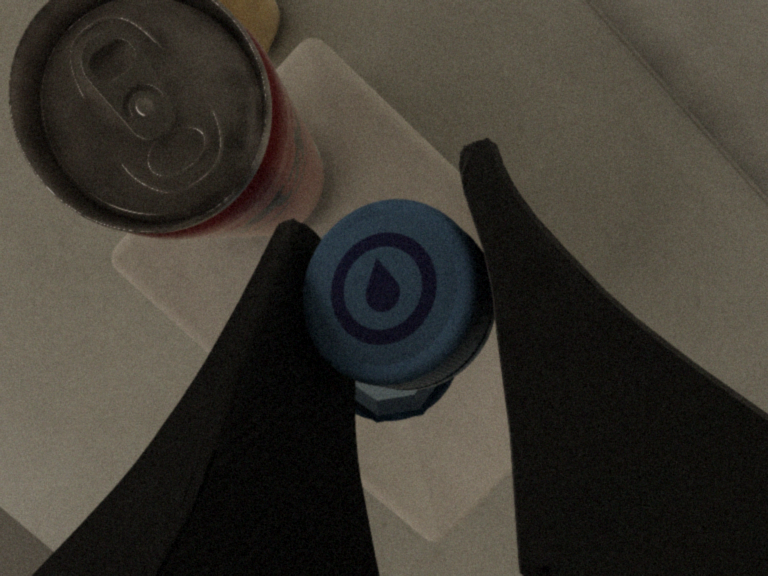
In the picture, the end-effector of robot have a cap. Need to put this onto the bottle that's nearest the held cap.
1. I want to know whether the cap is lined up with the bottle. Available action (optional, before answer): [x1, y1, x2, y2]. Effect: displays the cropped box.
[250, 120, 630, 500]
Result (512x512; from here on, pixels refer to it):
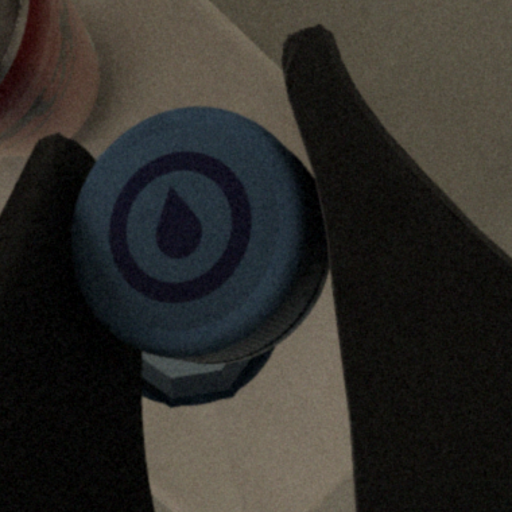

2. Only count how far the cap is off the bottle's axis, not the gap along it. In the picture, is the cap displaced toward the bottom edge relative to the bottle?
No

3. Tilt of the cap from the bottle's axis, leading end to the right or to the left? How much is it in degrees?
right, 25°

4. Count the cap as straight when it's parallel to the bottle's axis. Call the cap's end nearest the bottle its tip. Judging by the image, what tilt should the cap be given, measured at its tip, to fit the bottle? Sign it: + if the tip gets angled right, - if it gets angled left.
-25°

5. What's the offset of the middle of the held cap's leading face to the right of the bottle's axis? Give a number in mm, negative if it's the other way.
3

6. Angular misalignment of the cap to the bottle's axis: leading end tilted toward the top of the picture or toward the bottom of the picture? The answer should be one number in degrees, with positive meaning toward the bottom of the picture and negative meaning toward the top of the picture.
17

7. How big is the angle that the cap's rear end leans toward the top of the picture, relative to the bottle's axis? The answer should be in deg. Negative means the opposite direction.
17
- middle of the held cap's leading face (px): [216, 245]
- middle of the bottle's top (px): [189, 328]
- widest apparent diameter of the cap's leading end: 233 px
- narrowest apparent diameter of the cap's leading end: 215 px
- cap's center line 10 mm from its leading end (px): [188, 231]
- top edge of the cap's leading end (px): [228, 133]
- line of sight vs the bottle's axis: 15°
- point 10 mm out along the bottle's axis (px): [193, 346]
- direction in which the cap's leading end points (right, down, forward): [0.39, 0.20, 0.90]

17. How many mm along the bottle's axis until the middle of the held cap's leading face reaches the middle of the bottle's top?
Can't tell exactly when looking along the axis: roughly 4 to 16 mm. A look from the side would settle it.
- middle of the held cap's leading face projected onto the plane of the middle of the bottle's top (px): [209, 234]
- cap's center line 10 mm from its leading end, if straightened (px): [224, 256]
